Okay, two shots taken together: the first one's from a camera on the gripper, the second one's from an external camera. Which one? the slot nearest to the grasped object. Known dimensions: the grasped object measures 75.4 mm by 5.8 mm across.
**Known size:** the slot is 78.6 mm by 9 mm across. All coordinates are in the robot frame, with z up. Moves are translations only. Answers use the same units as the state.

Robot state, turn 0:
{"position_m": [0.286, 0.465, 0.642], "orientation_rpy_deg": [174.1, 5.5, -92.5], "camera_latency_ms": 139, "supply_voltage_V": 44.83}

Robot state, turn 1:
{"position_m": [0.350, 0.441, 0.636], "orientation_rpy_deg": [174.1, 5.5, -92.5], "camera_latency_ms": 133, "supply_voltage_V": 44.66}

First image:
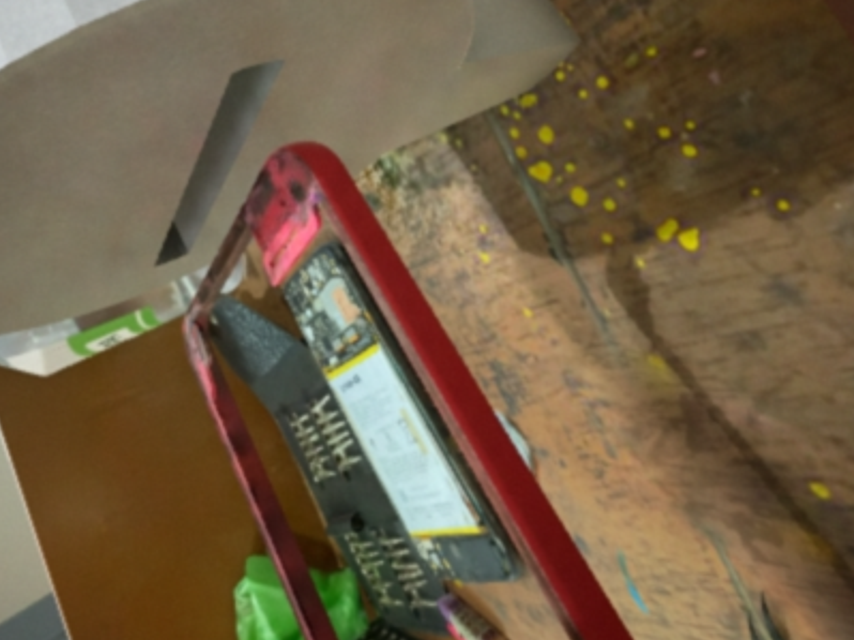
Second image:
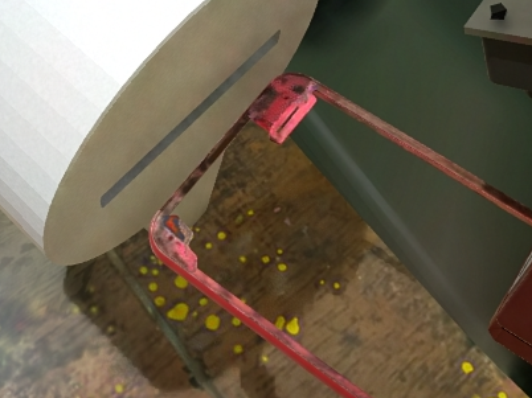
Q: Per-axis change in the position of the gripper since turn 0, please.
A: [0.064, -0.024, -0.006]
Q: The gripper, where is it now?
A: [0.350, 0.441, 0.636]
